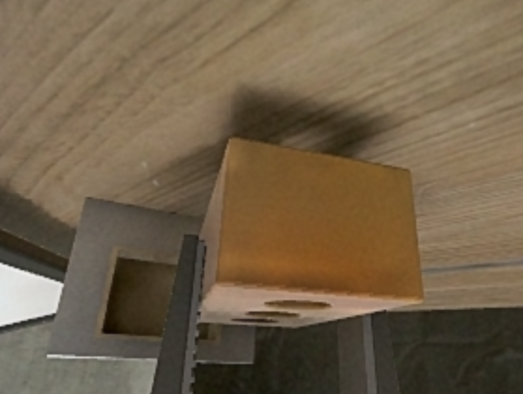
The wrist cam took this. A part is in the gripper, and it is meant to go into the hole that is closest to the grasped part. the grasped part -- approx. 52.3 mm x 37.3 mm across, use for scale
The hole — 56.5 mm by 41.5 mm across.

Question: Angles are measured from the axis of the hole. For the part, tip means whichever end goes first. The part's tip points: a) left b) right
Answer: b
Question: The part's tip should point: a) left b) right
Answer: a
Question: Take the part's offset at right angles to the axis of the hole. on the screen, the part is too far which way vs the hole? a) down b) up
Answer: b
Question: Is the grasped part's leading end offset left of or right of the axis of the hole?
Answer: right
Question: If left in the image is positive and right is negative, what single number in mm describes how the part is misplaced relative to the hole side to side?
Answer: -32.5 mm
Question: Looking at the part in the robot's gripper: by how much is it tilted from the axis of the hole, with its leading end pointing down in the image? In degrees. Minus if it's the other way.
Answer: 1
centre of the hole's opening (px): x=167, y=295
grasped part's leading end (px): x=247, y=285
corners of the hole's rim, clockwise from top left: x=118, y=249, x=223, y=264, x=215, y=340, x=100, y=333
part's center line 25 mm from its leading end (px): x=258, y=275
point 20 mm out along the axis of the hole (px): x=174, y=290
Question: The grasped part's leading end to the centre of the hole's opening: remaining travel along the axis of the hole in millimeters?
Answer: Hard to tell when looking along the axis: probably 20 to 43 mm. A side view would settle it.
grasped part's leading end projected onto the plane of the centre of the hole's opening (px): x=227, y=293
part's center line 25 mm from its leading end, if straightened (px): x=266, y=277
